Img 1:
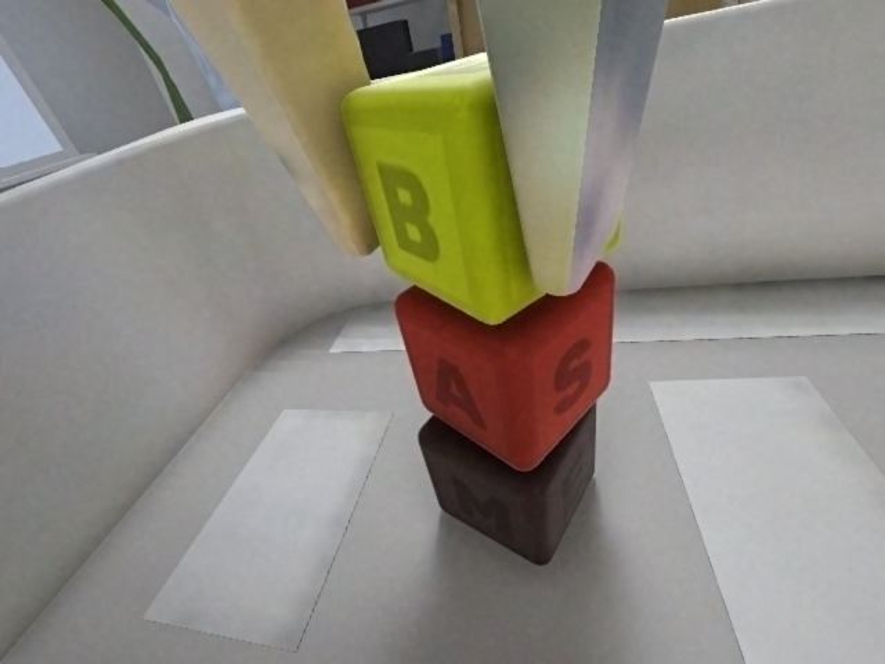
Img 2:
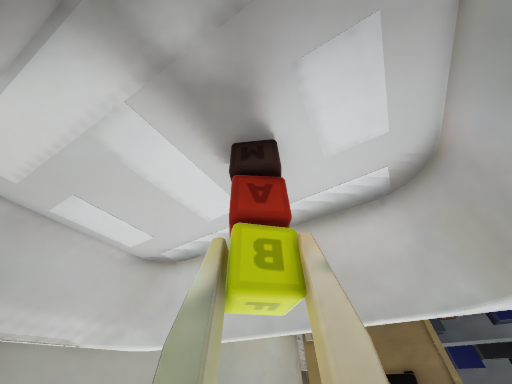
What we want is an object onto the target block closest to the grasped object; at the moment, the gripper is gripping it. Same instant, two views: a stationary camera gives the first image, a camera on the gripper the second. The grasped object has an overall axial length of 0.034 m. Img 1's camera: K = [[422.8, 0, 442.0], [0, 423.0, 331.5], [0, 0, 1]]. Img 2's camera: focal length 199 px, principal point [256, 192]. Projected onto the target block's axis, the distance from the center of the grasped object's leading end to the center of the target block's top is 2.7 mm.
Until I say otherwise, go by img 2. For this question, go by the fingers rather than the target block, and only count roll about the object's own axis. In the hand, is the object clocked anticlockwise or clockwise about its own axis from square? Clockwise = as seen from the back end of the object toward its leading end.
Clockwise
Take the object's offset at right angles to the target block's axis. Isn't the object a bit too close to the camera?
No
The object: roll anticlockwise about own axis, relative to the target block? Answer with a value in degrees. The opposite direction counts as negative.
-6.4
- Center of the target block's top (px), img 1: [498, 278]
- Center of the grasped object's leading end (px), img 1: [498, 263]
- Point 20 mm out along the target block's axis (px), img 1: [486, 178]
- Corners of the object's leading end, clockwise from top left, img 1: [388, 274], [500, 217], [621, 251], [494, 335]
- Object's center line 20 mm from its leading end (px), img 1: [485, 161]
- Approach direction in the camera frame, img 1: [0.19, 0.80, 0.57]
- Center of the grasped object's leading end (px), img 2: [259, 240]
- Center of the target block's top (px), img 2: [258, 235]
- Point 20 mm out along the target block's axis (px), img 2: [260, 269]
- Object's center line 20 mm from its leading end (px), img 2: [260, 275]
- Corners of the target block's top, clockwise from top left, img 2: [230, 218], [291, 219], [281, 248], [230, 248]
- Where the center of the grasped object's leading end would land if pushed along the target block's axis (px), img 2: [259, 235]
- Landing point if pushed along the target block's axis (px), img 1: [499, 275]
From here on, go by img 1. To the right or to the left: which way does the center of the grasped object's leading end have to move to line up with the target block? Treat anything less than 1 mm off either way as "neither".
neither
